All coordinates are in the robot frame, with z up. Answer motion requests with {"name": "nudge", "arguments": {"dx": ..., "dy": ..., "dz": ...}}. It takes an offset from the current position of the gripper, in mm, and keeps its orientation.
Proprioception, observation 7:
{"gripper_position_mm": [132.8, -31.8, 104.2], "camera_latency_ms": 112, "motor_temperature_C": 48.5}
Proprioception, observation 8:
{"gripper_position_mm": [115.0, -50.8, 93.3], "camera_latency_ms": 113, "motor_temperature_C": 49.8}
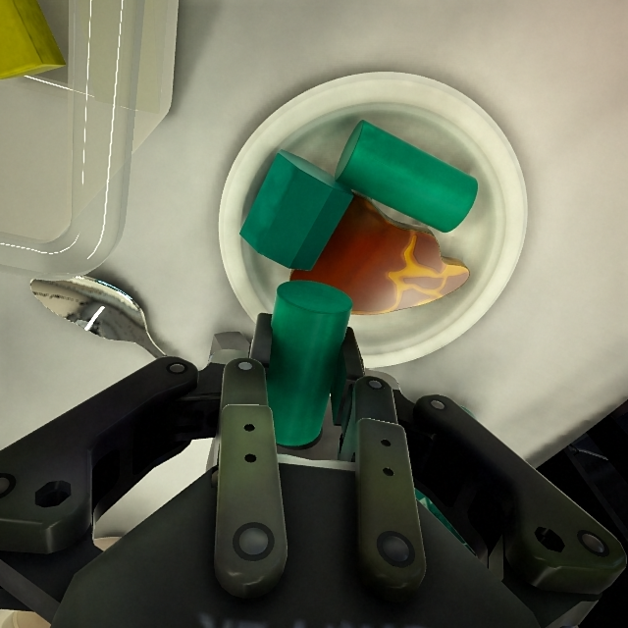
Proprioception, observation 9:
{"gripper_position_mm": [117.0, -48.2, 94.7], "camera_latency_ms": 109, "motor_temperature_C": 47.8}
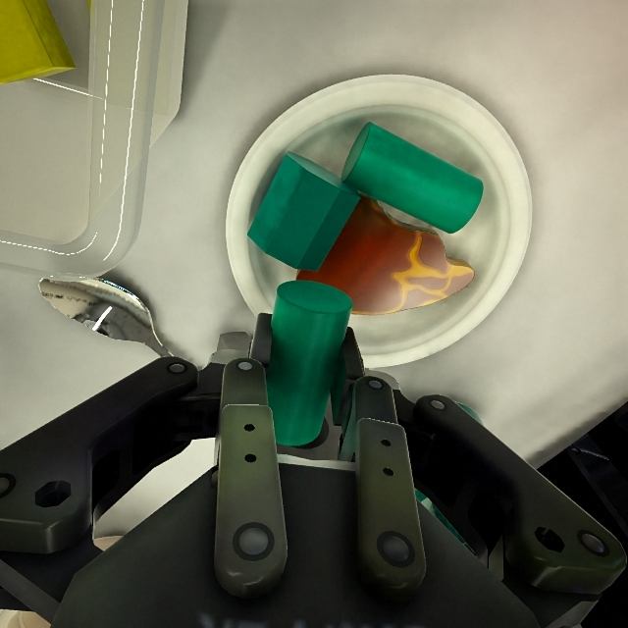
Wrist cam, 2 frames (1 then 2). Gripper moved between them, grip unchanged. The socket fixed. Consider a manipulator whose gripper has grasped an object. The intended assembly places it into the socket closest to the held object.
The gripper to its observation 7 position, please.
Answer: {"name": "nudge", "arguments": {"dx": 15.8, "dy": 16.4, "dz": 9.5}}
